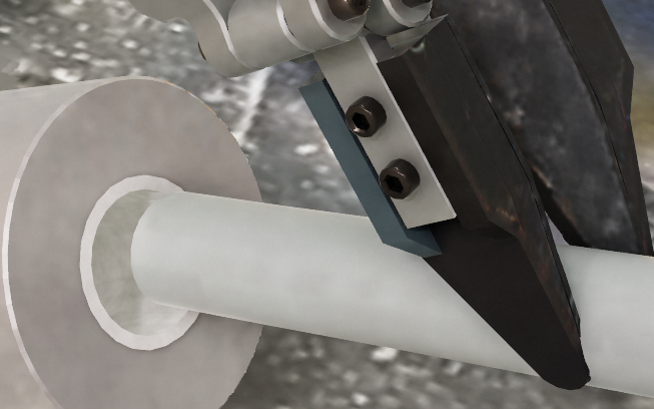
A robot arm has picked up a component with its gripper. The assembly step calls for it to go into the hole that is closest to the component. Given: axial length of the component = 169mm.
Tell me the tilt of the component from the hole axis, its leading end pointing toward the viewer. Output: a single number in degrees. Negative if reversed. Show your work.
Leading end at (171, 247)
50 mm back along its center line: (407, 285)
If it were straight, that would be at (392, 240)
The difference has a component of 17.7 px away from the viewer
At about 3.91 px/mm, that's 17.7 / 3.91 = 4.5 mm
Its back end leans asin(4.5 / 50) = 5° that way, so its leading end points toward the viewer
So: 5
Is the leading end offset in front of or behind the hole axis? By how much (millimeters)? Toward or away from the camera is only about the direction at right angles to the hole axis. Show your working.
Leading end at (171, 247), hole at (148, 261)
Gap along the axis ≈ 3.9 mm
Pushed straight in, it lands at (155, 247)
Its miss has a component of 7.6 px away from the viewer
Scale that way ≈ 4.05 px/mm
Offset = 7.6 / 4.05 = 1.9 mm
So: 1.9 mm behind
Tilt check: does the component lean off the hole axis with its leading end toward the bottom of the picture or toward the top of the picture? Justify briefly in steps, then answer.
Leading end at (171, 247)
50 mm back along its center line: (407, 285)
If it were straight, that would be at (392, 240)
The difference has a component of 46.0 px toward the bottom of the picture
At about 6.27 px/mm, that's 46.0 / 6.27 = 7.3 mm
Its back end leans asin(7.3 / 50) = 8° that way, so its leading end points toward the top of the picture
So: up
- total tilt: 10°
